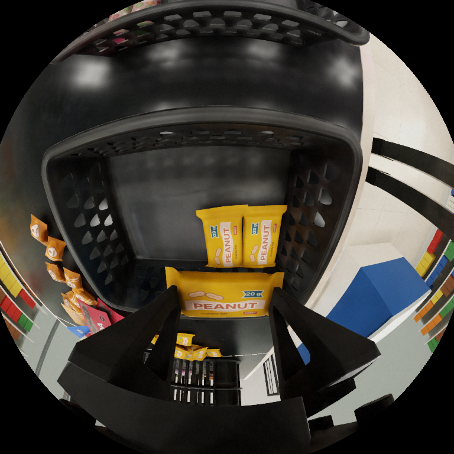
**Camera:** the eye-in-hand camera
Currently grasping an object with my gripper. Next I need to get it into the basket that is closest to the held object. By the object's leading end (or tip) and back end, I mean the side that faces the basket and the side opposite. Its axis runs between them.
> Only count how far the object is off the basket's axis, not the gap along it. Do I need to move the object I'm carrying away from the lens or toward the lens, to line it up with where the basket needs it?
I need to move it toward the lens.
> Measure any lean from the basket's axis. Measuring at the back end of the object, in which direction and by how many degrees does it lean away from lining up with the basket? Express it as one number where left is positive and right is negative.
+2°
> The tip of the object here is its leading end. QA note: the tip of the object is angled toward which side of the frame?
Right
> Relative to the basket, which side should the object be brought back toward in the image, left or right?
Left
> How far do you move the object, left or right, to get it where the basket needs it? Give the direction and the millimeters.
28.8 mm left
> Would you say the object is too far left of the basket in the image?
No
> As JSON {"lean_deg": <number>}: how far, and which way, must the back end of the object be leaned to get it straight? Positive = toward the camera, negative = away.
{"lean_deg": -10}
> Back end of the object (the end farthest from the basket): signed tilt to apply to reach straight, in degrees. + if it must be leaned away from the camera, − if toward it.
10°
